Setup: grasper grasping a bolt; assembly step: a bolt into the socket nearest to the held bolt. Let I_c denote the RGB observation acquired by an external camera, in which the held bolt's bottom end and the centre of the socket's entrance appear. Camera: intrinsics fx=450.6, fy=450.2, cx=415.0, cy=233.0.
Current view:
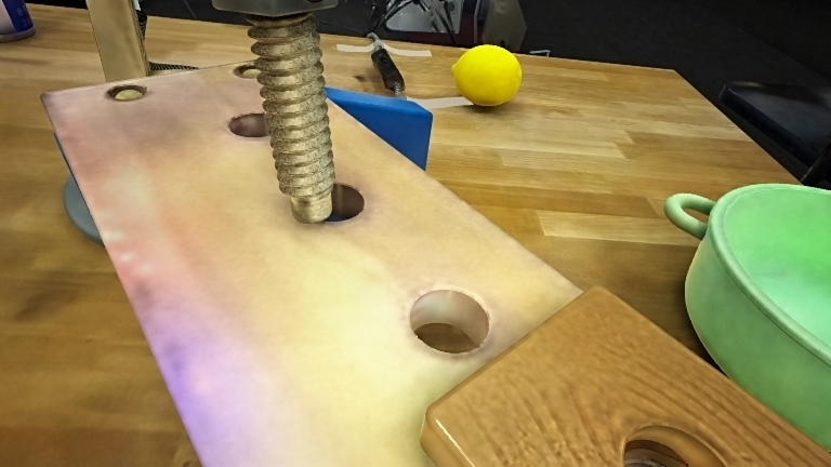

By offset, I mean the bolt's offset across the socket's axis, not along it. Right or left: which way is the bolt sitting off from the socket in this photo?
left
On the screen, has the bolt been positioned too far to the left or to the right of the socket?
It has been positioned too far to the left.
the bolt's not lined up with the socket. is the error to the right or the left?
to the left
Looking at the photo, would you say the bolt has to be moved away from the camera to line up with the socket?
Yes
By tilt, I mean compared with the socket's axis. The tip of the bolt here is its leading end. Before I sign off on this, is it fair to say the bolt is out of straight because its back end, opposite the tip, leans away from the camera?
Yes
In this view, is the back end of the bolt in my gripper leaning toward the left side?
Yes
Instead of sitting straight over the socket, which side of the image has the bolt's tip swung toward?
Right
